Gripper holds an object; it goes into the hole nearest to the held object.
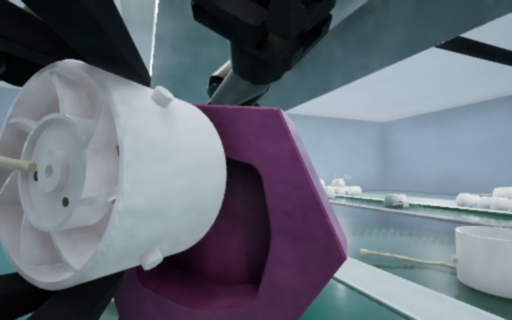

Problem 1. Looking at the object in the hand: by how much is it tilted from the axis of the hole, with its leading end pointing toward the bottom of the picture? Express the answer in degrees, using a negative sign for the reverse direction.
+3
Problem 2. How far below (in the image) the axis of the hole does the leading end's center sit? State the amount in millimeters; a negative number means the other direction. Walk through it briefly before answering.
Leading end at (161, 175), hole at (195, 229)
Gap along the axis ≈ 6.4 mm
Pushed straight in, it lands at (172, 175)
Its miss has a component of 56.8 px toward the top of the picture
Scale that way ≈ 2.96 px/mm
Offset = 56.8 / 2.96 = 19.2 mm
Final answer: -19.2
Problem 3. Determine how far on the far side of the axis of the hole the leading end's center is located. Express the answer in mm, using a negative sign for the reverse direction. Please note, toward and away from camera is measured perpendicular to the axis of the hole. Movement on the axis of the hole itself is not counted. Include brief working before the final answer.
Leading end at (161, 175), hole at (195, 229)
Gap along the axis ≈ 6.4 mm
Pushed straight in, it lands at (172, 175)
Its miss has a component of 14.8 px to the far side
Scale that way ≈ 2.57 px/mm
Offset = 14.8 / 2.57 = 5.8 mm
Final answer: +5.8
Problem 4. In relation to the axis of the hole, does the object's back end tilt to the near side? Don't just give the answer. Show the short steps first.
Leading end at (161, 175)
30 mm back along its center line: (63, 171)
If it were straight, that would be at (76, 175)
The difference has a component of 14.4 px to the far side
At about 3.38 px/mm, that's 14.4 / 3.38 = 4.3 mm
Its back end leans asin(4.3 / 30) = 8° that way, so its leading end points to the near side
Final answer: no
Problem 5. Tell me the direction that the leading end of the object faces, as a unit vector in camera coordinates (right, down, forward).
[0.44, 0.08, 0.89]
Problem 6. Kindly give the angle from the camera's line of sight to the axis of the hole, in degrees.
32
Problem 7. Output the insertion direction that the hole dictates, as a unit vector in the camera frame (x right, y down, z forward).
[0.30, 0.05, 0.95]
